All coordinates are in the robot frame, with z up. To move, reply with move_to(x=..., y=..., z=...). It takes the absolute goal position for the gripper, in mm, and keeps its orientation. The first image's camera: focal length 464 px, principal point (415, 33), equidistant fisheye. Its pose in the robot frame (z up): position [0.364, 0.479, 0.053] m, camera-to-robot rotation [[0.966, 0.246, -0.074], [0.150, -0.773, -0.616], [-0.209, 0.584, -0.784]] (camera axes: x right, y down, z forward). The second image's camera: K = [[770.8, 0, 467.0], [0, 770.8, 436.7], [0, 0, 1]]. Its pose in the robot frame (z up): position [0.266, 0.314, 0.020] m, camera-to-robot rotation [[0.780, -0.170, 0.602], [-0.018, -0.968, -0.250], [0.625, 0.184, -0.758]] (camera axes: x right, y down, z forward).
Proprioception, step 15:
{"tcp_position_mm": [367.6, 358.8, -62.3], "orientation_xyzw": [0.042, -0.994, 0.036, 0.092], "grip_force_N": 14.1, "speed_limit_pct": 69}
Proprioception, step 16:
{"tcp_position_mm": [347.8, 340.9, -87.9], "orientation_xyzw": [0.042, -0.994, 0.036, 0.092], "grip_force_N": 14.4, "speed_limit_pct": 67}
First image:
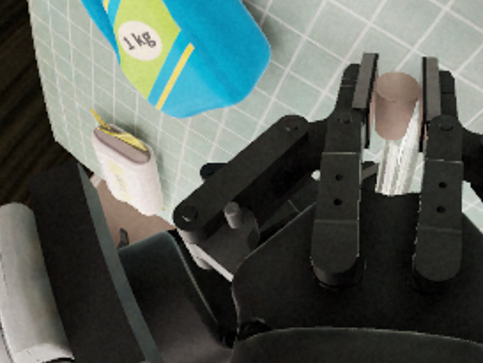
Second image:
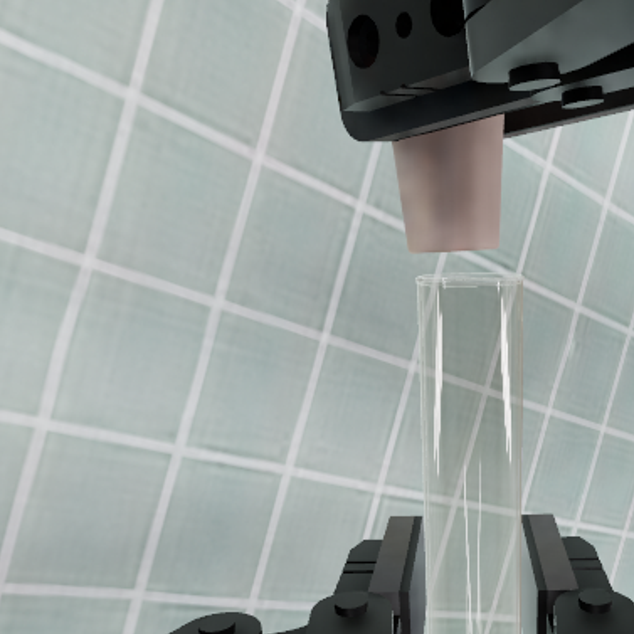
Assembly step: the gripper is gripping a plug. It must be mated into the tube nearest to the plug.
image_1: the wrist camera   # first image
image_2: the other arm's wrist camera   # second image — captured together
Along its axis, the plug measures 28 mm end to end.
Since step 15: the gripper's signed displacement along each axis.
[-19.8, -17.9, -25.6]
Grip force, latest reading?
14.4 N
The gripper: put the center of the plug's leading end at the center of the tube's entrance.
move_to(x=354.3, y=336.5, z=-91.8)
